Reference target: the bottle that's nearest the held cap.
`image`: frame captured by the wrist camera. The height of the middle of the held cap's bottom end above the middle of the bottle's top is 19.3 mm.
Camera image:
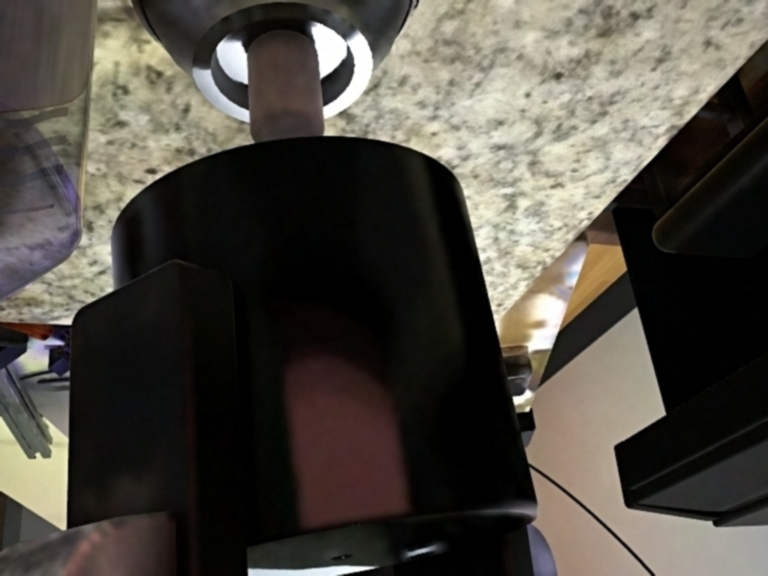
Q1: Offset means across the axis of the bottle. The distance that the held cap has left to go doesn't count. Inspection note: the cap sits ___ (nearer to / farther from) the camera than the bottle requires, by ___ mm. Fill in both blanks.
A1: Nearer to, 1.8 mm
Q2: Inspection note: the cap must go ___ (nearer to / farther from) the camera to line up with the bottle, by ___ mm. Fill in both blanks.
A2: Farther from, 1.8 mm
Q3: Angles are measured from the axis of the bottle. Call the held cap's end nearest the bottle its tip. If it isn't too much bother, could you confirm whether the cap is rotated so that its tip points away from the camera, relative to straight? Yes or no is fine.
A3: No
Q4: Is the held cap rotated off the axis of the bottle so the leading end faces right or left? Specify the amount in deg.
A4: Left, 4 degrees
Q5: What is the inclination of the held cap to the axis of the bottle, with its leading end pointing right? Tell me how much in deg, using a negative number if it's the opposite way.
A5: -4
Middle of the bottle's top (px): (288, 136)
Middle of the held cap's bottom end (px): (293, 234)
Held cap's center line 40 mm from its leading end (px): (332, 505)
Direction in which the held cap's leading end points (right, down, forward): [-0.17, -0.91, 0.39]
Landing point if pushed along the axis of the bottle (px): (286, 130)
